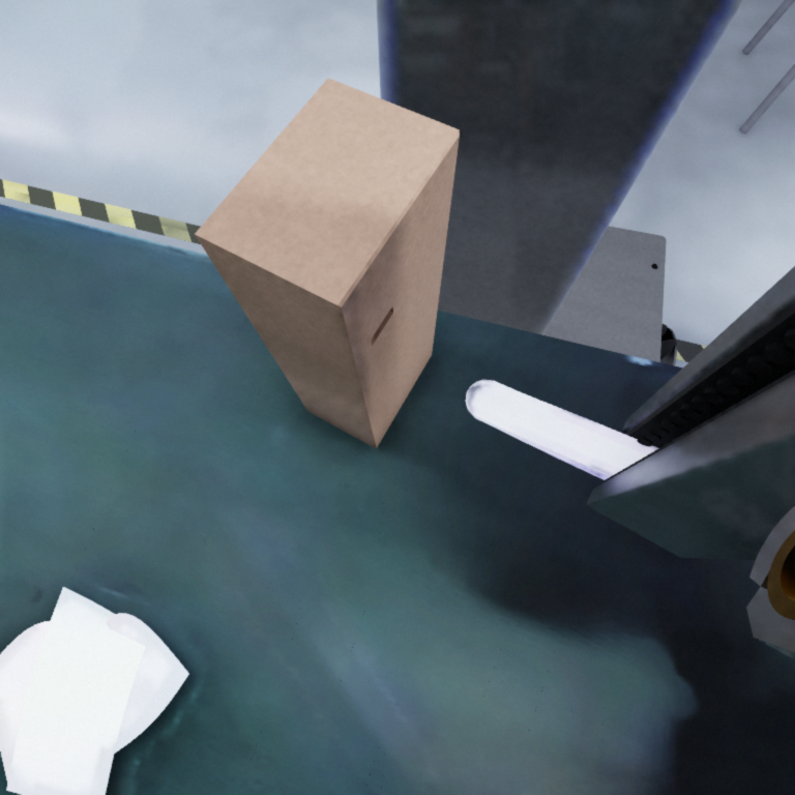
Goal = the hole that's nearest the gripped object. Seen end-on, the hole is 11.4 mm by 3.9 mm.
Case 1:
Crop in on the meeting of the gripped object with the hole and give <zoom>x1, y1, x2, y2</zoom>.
<zoom>270, 240, 610, 580</zoom>
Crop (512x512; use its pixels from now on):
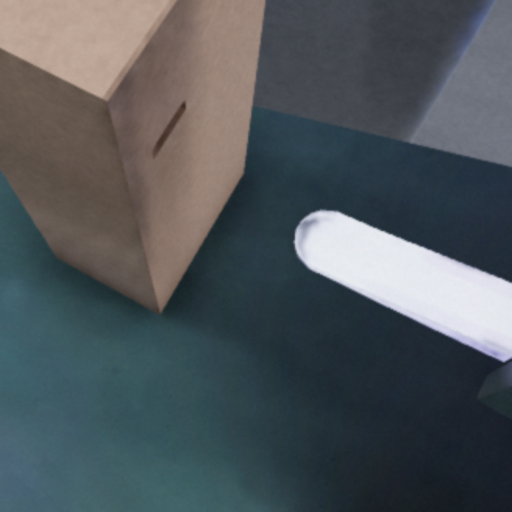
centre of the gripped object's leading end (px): [298, 228]
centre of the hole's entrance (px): [169, 128]
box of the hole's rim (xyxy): [152, 100, 185, 159]
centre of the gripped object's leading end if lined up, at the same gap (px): [312, 200]
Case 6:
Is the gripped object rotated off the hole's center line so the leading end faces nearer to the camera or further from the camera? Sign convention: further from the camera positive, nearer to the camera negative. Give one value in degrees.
9
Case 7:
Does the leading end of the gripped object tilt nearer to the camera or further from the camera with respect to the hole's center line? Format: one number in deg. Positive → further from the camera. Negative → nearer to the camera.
9
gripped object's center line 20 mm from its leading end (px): [413, 279]
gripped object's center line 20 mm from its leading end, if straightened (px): [409, 284]
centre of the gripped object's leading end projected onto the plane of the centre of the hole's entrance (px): [156, 156]
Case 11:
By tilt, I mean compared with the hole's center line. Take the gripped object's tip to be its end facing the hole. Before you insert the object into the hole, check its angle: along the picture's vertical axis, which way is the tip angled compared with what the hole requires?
Down
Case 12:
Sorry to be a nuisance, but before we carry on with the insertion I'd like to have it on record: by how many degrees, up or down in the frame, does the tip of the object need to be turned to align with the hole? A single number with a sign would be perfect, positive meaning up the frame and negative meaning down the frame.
+3°
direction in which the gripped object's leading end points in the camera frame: [-0.85, -0.41, 0.33]
